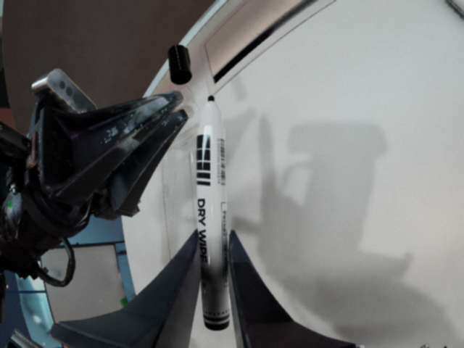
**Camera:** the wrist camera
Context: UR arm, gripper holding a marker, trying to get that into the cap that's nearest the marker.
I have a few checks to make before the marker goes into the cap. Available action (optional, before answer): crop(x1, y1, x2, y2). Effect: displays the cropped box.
crop(120, 20, 260, 160)
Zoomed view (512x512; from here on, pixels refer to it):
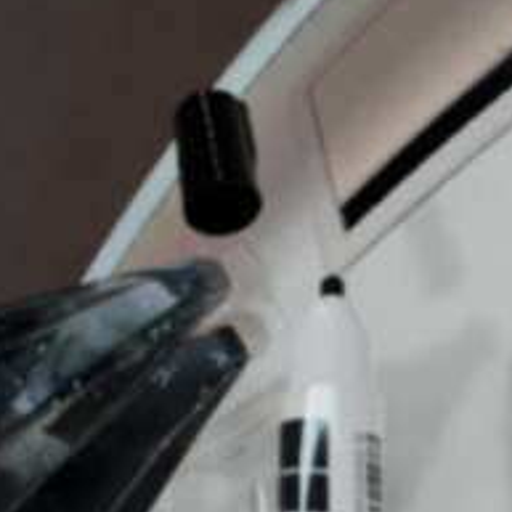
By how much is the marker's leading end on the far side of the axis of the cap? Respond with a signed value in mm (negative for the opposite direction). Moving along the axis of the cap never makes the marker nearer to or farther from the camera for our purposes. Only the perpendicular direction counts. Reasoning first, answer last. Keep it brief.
Leading end at (332, 273), cap at (223, 208)
Gap along the axis ≈ 25.8 mm
Pushed straight in, it lands at (305, 173)
Its miss has a component of 15.7 px closer to the camera
Scale that way ≈ 3.81 px/mm
Offset = 15.7 / 3.81 = 4.1 mm
Answer: -4.1
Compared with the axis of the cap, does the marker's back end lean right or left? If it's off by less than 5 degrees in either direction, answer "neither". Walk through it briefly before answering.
Leading end at (332, 273)
30 mm back along its center line: (331, 444)
If it were straight, that would be at (374, 426)
The difference has a component of 44.2 px left
At about 6.78 px/mm, that's 44.2 / 6.78 = 6.5 mm
Its back end leans asin(6.5 / 30) = 13° that way, so its leading end points right
Answer: left
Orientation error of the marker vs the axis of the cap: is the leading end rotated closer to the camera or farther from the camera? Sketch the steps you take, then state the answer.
If it were straight, the marker would be seen about 50° from end-on
It's seen about 58° from end-on
Its back end leans 58 - 50 = 8° farther from the camera, so its leading end points closer to the camera
Answer: closer
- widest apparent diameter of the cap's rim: 72 px
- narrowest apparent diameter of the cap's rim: 50 px
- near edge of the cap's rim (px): (215, 183)
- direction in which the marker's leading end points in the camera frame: [-0.03, -0.99, 0.16]
